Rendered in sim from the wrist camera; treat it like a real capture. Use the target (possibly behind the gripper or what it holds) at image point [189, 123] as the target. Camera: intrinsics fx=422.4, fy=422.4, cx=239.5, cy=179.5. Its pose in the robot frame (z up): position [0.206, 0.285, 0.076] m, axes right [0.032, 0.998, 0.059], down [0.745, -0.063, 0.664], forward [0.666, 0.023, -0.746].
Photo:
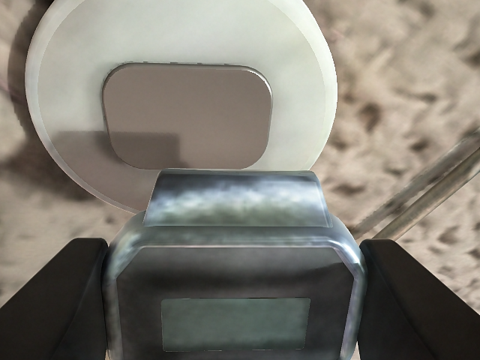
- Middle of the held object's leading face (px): [233, 287]
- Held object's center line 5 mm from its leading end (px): [234, 310]
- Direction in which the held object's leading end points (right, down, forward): [-0.06, -0.40, 0.91]
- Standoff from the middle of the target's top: 29 mm
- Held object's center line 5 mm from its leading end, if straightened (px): [234, 317]
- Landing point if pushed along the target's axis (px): [226, 164]
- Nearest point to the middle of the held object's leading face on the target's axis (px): [182, 245]

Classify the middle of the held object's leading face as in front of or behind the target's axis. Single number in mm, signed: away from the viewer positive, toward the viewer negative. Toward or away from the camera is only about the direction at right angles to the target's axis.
+10

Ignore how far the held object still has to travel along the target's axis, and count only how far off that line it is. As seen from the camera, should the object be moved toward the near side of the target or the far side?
near

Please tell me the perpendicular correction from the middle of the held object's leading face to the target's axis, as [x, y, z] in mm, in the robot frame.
[-10.2, -6.2, 0.0]

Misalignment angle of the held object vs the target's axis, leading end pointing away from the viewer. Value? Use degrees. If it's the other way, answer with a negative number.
+18

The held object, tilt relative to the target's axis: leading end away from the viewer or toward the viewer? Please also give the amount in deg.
Away, 18°

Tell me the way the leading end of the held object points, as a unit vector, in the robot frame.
[0.31, -0.02, -0.95]

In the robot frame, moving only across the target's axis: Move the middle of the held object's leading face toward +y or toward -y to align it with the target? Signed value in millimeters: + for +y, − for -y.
-6

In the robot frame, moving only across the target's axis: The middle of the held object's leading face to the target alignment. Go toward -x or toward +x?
-x
